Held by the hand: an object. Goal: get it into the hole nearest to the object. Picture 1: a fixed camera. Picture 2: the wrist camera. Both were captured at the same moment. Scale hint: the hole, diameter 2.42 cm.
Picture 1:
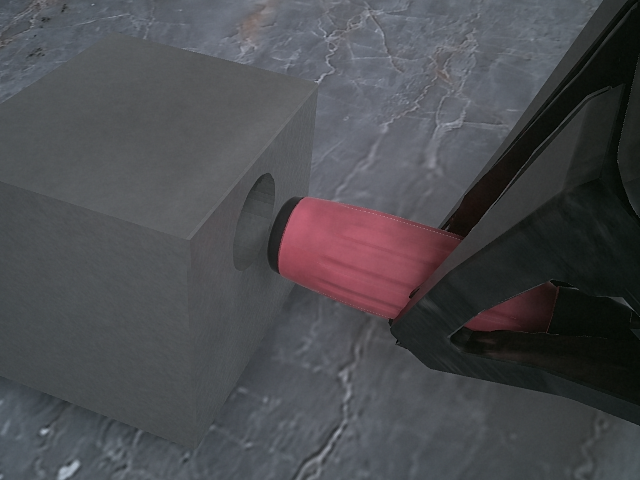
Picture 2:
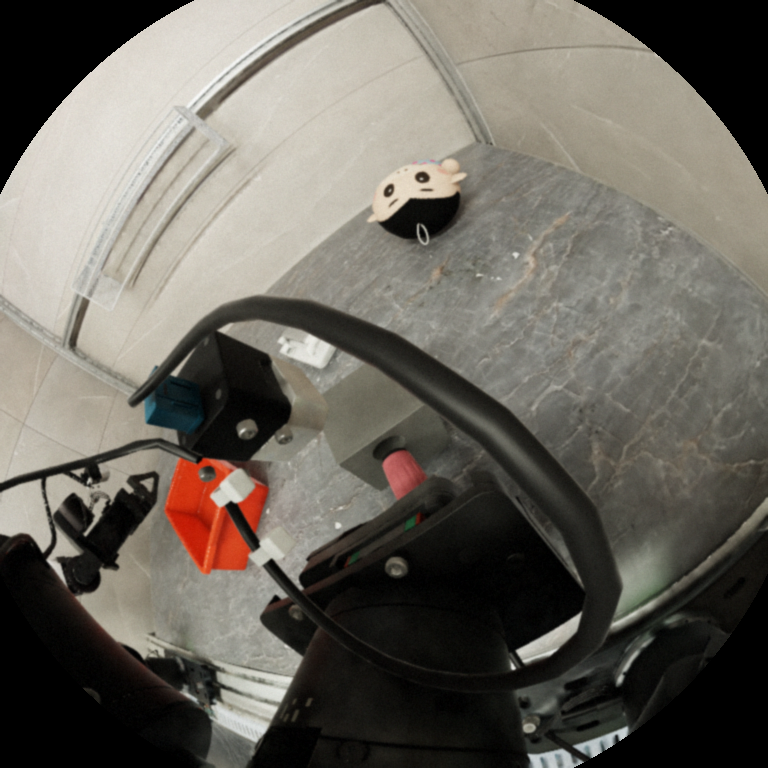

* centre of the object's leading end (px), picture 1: [277, 231]
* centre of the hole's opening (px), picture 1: [255, 222]
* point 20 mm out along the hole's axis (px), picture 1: [334, 246]
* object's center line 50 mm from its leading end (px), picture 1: [487, 298]
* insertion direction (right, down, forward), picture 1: [-0.94, -0.28, 0.21]
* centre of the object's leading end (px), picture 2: [393, 454]
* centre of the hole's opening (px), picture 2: [389, 448]
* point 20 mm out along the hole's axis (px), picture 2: [403, 471]
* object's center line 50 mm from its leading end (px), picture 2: [429, 518]
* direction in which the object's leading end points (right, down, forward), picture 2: [-0.40, -0.62, 0.68]
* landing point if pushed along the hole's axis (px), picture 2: [389, 448]
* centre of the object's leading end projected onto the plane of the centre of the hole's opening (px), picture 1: [254, 224]
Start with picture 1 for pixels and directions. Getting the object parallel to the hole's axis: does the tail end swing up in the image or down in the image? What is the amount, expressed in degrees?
up, 0.9 degrees
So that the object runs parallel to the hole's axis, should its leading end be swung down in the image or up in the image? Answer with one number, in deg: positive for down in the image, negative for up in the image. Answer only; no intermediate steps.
+0.9
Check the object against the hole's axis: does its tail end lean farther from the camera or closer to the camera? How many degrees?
closer, 1.2 degrees
